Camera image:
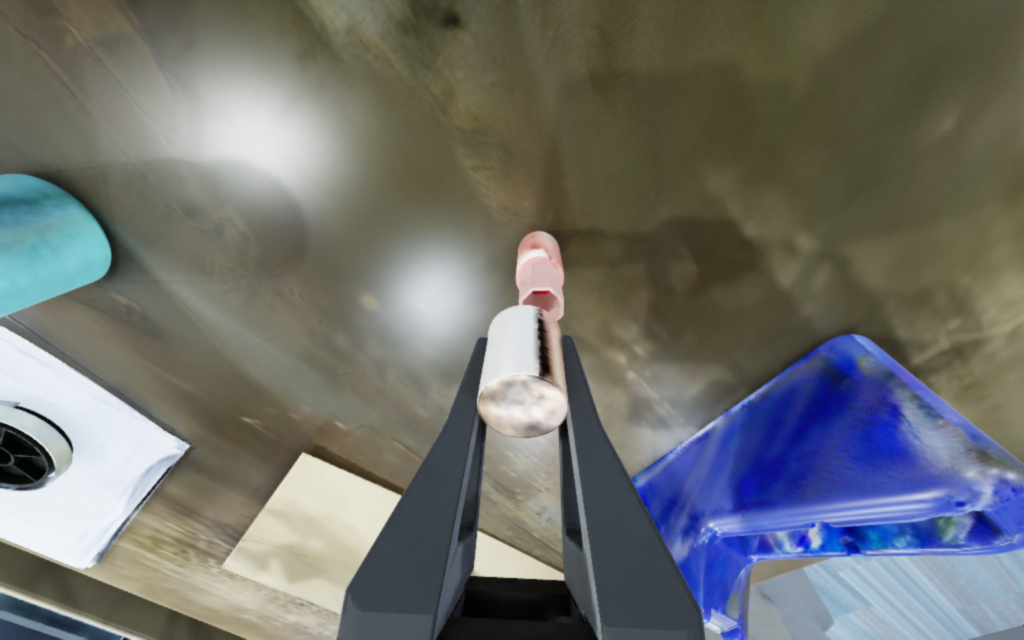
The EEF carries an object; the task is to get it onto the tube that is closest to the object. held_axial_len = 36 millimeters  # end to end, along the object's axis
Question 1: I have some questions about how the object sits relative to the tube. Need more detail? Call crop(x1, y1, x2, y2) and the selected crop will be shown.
crop(410, 250, 610, 450)
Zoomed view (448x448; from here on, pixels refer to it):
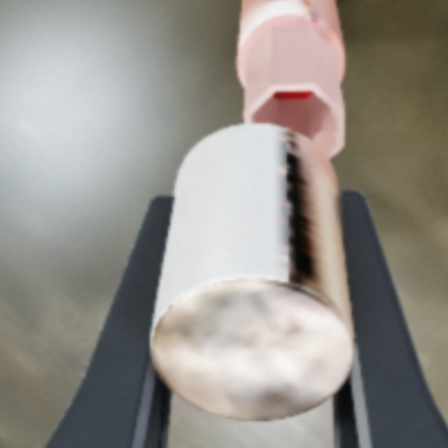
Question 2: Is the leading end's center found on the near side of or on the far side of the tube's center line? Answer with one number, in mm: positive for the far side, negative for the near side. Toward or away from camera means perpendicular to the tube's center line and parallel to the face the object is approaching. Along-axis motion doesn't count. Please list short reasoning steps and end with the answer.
Leading end at (256, 190), tube at (293, 129)
Gap along the axis ≈ 30.2 mm
Pushed straight on, it lands at (259, 108)
Its miss has a component of 21.3 px to the near side
Scale that way ≈ 4.63 px/mm
Offset = 21.3 / 4.63 = 4.6 mm
So: -4.6
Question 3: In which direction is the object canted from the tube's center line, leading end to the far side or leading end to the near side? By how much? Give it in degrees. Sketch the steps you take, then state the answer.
If it were straight, the object would be seen about 31° from end-on
It's seen about 36° from end-on
Its back end leans 36 - 31 = 5° to the far side, so its leading end points to the near side
So: Near side, 5°
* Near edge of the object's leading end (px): (255, 120)
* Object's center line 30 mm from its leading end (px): (253, 323)
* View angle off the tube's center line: 27°
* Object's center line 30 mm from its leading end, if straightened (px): (252, 309)
